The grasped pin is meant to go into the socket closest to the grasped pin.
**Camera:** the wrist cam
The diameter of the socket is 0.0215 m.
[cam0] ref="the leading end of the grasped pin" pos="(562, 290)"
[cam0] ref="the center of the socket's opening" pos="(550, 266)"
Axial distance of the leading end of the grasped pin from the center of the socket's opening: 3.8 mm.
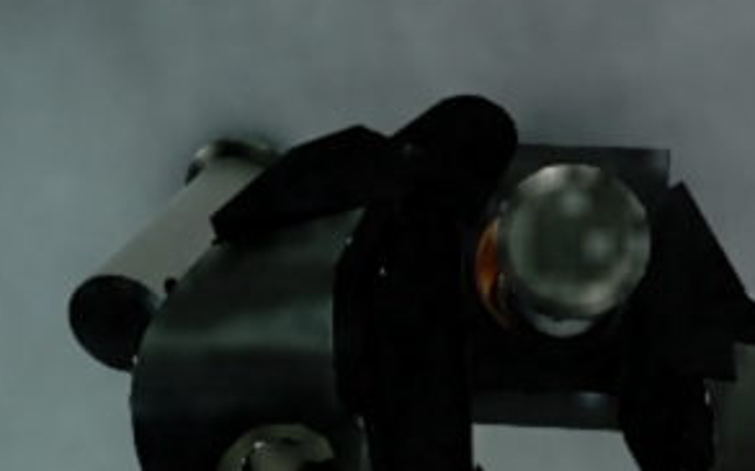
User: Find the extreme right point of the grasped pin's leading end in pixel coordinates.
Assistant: (627, 292)
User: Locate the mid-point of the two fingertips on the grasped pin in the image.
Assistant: (565, 234)
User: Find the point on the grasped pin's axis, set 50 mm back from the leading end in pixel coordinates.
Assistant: (568, 256)
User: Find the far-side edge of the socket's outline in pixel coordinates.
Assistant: (553, 200)
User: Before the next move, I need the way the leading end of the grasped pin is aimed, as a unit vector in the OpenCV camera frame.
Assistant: [0.05, 0.09, 1.00]
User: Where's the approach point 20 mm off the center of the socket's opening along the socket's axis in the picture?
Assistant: (551, 223)
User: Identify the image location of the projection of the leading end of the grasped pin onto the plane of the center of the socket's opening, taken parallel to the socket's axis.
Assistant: (561, 296)
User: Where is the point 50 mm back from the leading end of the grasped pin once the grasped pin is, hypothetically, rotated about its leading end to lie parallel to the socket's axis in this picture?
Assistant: (570, 160)
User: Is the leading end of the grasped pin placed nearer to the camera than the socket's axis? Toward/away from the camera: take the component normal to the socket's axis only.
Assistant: yes
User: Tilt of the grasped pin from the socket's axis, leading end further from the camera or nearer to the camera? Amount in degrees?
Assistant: further, 11°
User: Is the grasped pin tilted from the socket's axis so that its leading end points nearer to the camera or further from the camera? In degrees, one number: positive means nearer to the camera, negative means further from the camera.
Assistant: -11
